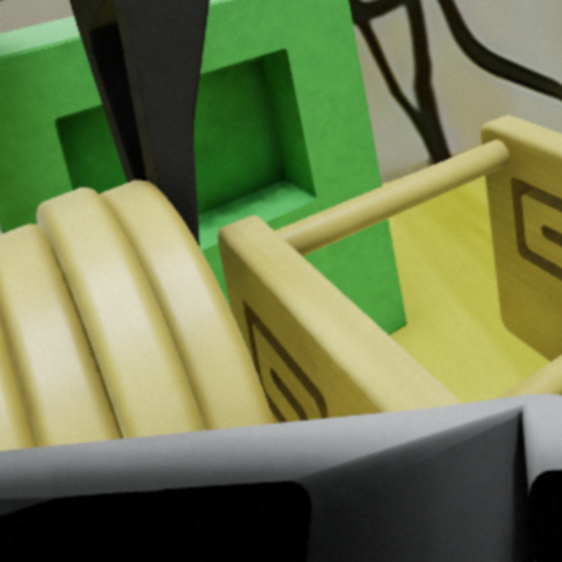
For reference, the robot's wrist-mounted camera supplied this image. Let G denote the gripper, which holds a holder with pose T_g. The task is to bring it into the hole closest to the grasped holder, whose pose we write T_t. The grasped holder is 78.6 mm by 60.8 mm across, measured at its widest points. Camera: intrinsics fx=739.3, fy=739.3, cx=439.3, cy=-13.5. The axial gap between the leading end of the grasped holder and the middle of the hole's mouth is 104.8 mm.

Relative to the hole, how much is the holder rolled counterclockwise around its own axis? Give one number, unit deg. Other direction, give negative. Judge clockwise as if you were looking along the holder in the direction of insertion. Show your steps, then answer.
Across its leading end, its midline runs from (236, 352) to (512, 215)
Matched to the hole, that would run from (238, 357) to (512, 211)
So it's rolled about 2° clockwise
=> -2
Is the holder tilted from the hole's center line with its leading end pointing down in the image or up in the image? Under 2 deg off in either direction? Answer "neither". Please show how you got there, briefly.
Leading end at (391, 275)
50 mm back along its center line: (529, 384)
If it were straight, that would be at (531, 377)
The difference has a component of 5.6 px down in the image
At about 5.02 px/mm, that's 5.6 / 5.02 = 1.1 mm
Its tail end leans asin(1.1 / 50) = 1° that way, so its leading end points up in the image
=> neither
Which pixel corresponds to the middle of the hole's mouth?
(199, 163)
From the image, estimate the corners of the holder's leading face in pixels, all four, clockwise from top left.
(213, 227), (502, 114), (522, 311), (258, 468)
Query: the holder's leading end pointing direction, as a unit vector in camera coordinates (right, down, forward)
[-0.58, -0.09, 0.81]
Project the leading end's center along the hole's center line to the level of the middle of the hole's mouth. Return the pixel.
(236, 163)
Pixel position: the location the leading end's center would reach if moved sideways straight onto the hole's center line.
(343, 281)
